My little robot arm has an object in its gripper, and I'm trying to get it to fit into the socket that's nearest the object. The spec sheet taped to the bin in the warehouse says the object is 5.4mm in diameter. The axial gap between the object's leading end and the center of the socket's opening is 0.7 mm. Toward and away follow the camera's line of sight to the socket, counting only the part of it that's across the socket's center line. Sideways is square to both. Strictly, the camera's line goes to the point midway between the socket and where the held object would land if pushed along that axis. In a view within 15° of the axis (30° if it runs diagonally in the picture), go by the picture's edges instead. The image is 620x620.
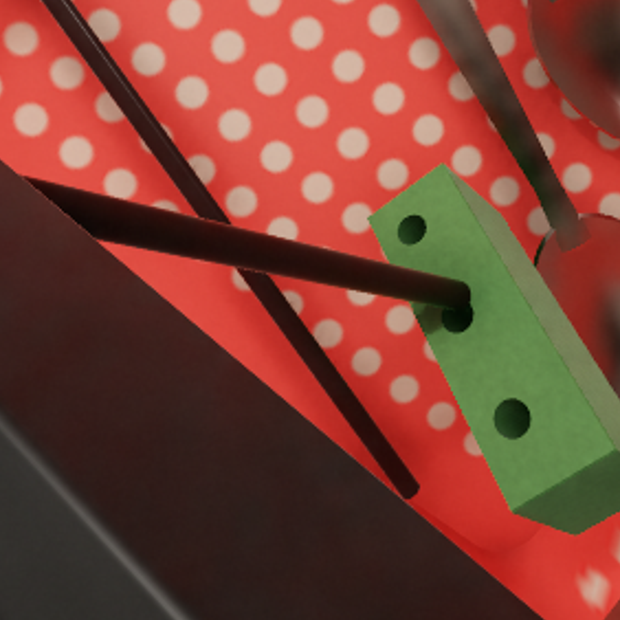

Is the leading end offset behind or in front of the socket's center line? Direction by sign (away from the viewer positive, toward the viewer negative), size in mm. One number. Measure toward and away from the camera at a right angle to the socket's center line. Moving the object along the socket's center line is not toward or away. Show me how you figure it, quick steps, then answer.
Leading end at [458, 295], socket at [457, 315]
Gap along the axis ≈ 0.7 mm
Pushed straight in, it lands at [460, 296]
Its miss has a component of 7.5 px away from the viewer
Scale that way ≈ 5.01 px/mm
Offset = 7.5 / 5.01 = 1.5 mm
Answer: 1.5
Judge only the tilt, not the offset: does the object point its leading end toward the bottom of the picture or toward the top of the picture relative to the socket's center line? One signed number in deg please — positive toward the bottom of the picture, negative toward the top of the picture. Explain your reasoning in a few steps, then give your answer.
Leading end at [458, 295]
50 mm back along its center line: [268, 254]
If it were straight, that would be at [297, 185]
The difference has a component of 73.7 px toward the bottom of the picture
At about 7.16 px/mm, that's 73.7 / 7.16 = 10.3 mm
Its back end leans asin(10.3 / 50) = 12° that way, so its leading end points toward the top of the picture
Answer: -12
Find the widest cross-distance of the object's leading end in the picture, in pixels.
31 px
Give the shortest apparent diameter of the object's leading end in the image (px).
26 px
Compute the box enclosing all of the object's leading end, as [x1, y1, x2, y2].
[445, 280, 471, 311]
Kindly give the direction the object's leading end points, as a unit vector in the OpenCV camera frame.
[0.68, 0.26, 0.68]
